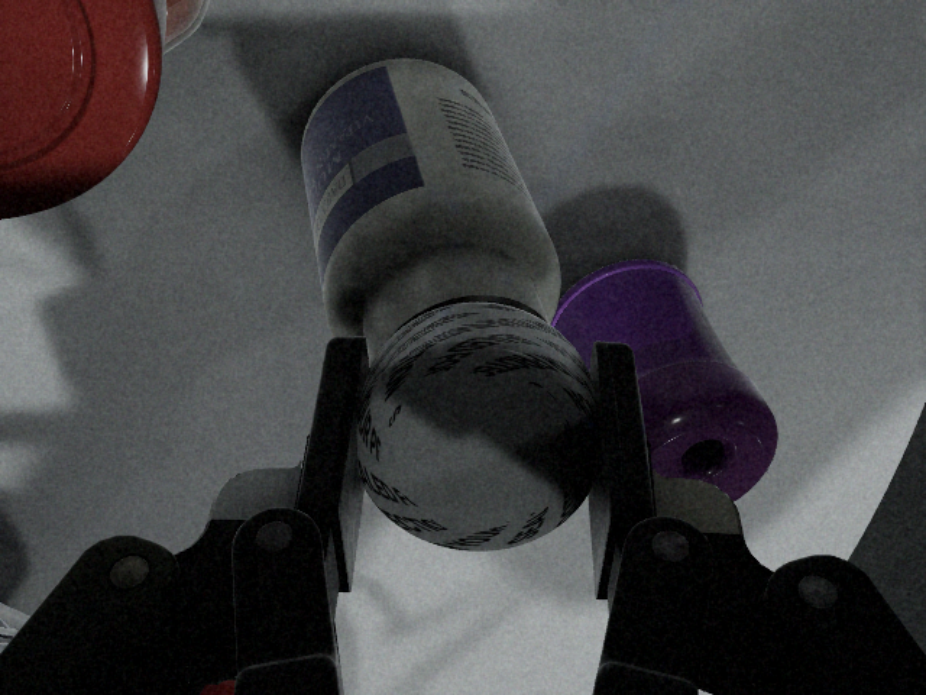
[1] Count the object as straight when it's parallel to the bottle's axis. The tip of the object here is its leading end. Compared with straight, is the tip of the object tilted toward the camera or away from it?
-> The tip is tilted 17° away from the camera.
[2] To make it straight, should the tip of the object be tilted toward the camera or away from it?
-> The tip should be tilted 17° toward the camera.
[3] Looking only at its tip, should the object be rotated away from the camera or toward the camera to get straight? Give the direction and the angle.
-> Toward the camera, 17°
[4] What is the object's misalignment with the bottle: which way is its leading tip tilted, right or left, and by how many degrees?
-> Right, 10 degrees
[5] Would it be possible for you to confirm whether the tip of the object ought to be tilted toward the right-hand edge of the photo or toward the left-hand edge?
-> It ought to be tilted toward the left-hand edge.
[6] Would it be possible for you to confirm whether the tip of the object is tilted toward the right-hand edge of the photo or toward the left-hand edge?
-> It is tilted toward the right-hand edge.
